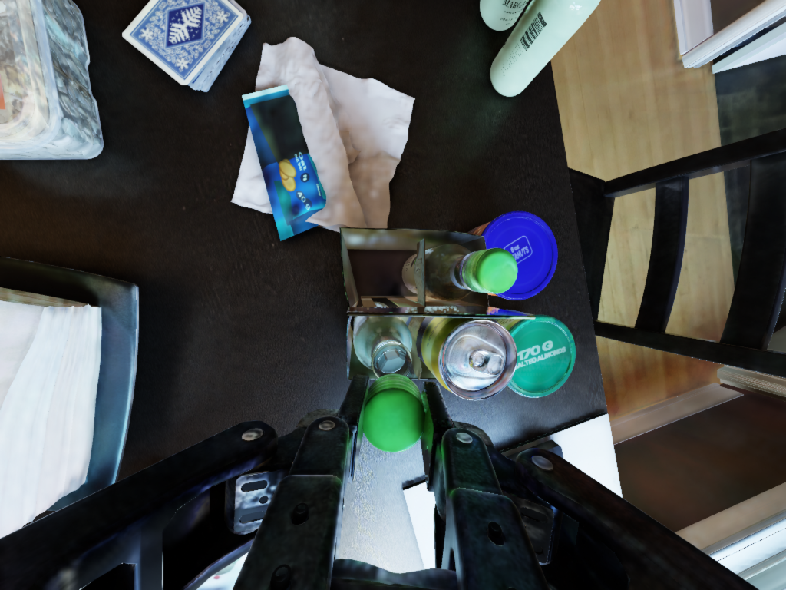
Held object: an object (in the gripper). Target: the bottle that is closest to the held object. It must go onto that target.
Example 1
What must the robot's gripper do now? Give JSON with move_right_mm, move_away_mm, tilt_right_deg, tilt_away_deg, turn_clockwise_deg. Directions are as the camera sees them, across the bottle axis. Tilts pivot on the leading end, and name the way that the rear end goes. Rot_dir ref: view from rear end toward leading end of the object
{"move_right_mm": 6.3, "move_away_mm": -2.2, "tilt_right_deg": 7, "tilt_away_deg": 7, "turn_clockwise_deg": 0}
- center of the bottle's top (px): (396, 373)
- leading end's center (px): (393, 401)
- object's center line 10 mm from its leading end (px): (393, 411)
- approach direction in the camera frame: [-0.15, -0.07, 0.99]
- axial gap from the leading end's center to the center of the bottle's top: 23 mm
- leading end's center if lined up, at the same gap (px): (404, 392)
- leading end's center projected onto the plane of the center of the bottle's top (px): (387, 381)
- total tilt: 10°
